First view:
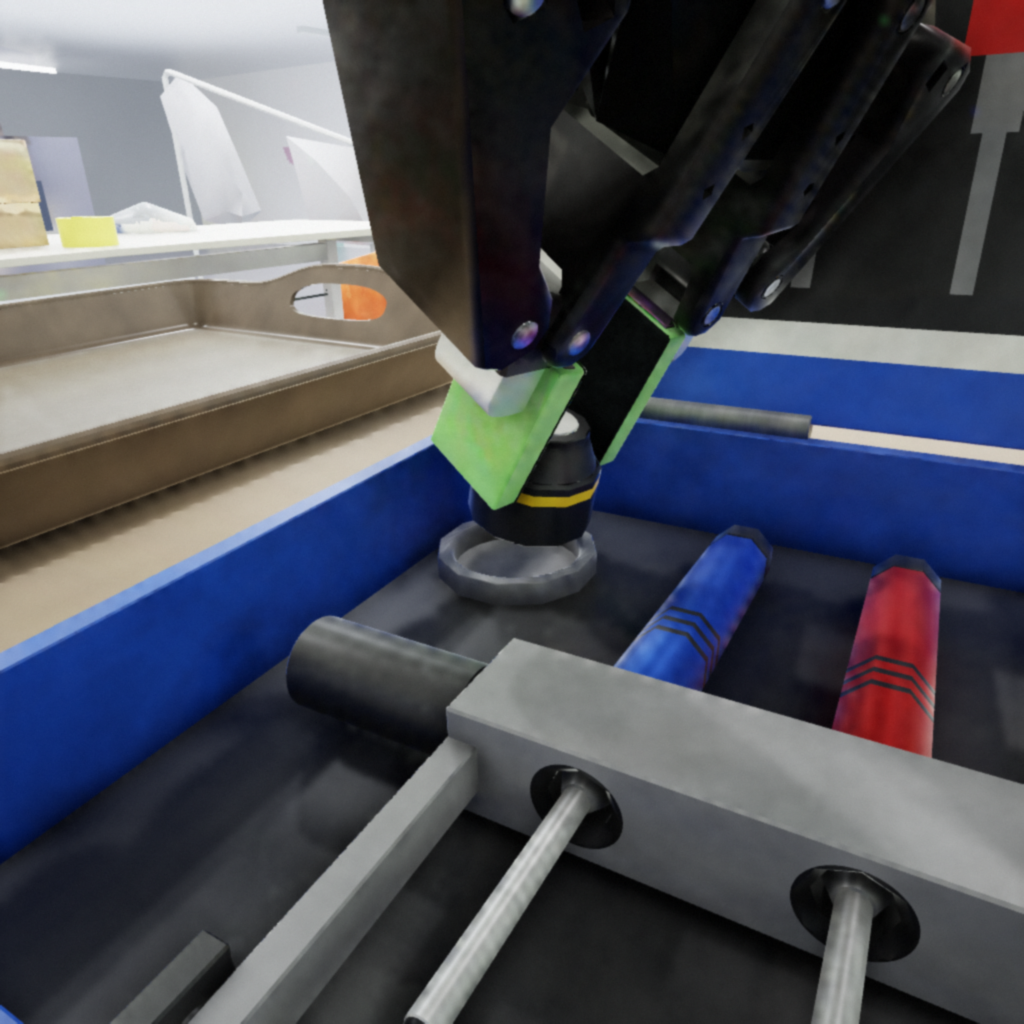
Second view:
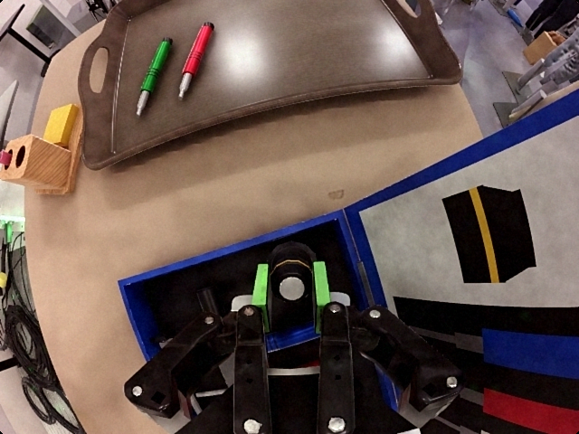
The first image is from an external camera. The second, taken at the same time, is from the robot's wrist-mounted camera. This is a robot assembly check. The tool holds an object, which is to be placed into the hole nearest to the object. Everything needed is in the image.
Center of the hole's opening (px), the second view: (292,267)
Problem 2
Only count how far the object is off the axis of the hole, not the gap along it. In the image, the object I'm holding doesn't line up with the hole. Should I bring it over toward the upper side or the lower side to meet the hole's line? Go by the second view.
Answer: upper
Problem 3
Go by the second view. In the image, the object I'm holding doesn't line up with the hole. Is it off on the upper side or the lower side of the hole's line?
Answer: lower
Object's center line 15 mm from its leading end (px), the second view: (292,283)
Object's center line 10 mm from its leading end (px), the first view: (534,477)
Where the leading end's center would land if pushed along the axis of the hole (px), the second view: (292,273)
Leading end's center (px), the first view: (528,514)
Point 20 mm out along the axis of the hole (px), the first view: (515,468)
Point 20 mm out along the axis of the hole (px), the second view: (291,270)
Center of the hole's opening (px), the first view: (516,545)
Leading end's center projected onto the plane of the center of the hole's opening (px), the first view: (529,550)
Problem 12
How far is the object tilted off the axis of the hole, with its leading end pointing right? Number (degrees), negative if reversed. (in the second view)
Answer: -1
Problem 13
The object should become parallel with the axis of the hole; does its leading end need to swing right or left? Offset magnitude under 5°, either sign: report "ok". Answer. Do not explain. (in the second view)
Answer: ok
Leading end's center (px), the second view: (292,275)
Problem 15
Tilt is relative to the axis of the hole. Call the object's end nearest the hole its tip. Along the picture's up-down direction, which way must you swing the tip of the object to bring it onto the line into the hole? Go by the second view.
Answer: Downward
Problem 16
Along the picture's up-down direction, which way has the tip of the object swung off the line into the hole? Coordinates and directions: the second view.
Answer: Upward
